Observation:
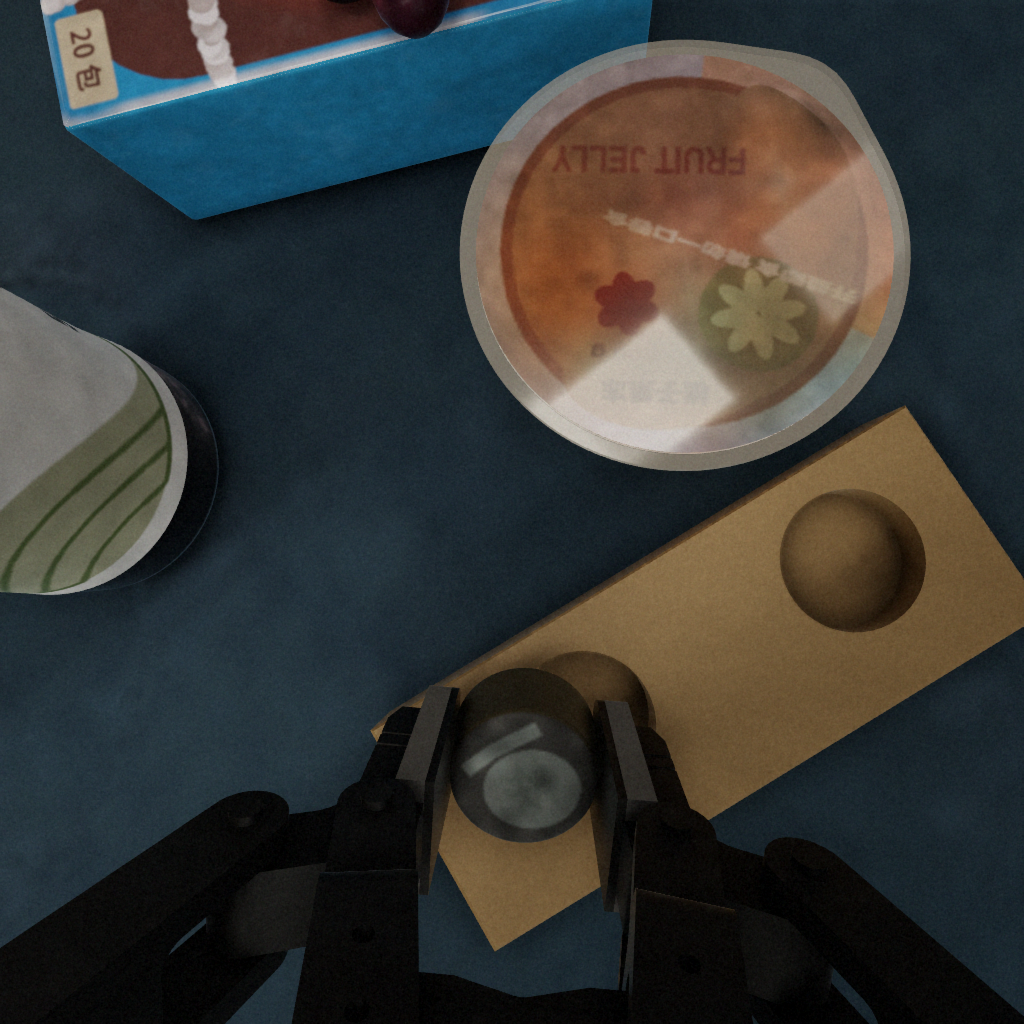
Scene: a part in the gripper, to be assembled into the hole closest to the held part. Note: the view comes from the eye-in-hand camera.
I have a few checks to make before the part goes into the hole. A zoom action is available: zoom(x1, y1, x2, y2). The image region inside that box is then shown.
zoom(280, 470, 780, 970)
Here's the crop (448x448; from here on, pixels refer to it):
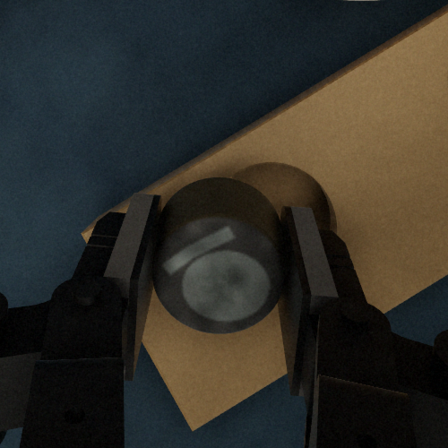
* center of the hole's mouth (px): [271, 227]
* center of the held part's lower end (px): [219, 234]
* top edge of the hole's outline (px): [271, 162]
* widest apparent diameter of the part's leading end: 125 px
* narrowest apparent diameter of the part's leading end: 113 px
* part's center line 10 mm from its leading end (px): [218, 257]
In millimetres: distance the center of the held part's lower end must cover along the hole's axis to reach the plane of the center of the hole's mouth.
Can't tell exactly from nearly end-on: probably 10 to 28 mm. A look from the side would settle it.
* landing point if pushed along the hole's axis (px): [220, 221]
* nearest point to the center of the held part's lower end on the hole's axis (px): [276, 241]
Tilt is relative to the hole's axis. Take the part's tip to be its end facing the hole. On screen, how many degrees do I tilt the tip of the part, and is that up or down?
17°, down
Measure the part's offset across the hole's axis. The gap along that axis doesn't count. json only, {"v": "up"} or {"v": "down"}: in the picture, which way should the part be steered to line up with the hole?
{"v": "down"}
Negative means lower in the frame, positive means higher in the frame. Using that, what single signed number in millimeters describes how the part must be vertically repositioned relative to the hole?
-1.4 mm
